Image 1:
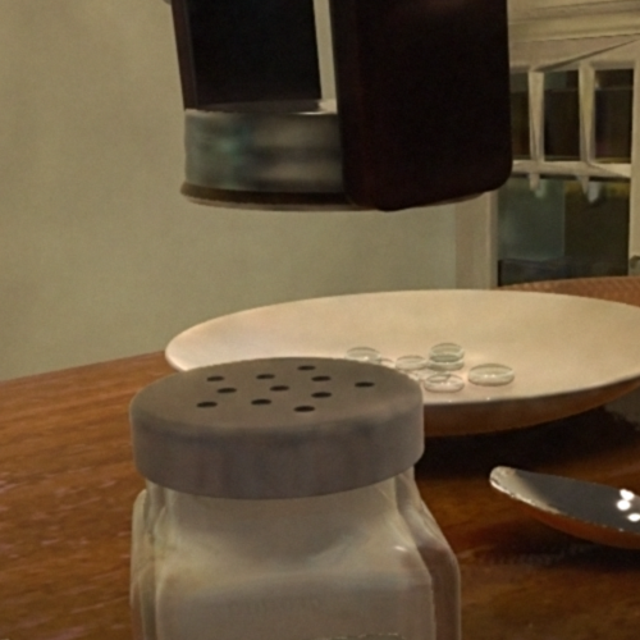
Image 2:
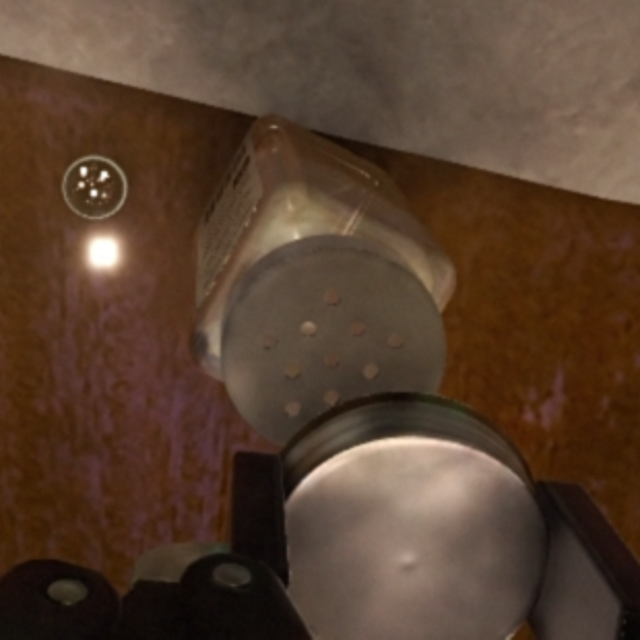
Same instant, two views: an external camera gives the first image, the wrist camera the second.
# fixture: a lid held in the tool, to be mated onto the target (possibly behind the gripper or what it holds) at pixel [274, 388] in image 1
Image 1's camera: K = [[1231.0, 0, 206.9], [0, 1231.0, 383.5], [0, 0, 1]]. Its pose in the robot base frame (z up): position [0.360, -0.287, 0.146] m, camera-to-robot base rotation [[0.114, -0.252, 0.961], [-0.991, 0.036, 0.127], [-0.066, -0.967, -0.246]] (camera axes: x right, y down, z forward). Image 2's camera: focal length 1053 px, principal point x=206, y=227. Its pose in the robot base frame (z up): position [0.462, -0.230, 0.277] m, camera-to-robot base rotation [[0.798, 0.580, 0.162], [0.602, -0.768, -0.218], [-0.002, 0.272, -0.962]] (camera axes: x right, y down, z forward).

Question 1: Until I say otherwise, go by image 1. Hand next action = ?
Swing the lid's tail end 2.5° left, pivoting on its leading end. Shift the lid 9 mm left and 16 mm to the near side. Then push it straight on.
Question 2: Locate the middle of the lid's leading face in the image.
x=331, y=193
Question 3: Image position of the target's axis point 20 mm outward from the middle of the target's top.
x=266, y=244
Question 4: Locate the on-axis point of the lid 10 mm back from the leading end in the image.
x=331, y=122
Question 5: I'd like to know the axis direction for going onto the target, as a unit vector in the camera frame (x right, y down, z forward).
[0.07, 0.97, 0.25]
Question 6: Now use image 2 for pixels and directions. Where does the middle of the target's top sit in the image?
x=334, y=357
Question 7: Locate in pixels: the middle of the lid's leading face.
x=396, y=514
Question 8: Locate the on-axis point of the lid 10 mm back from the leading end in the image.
x=405, y=551
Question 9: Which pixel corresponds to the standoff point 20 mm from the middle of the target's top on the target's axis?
x=348, y=406
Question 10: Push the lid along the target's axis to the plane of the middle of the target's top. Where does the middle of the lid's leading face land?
x=373, y=441
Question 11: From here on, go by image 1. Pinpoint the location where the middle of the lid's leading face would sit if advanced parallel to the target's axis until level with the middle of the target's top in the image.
x=337, y=359
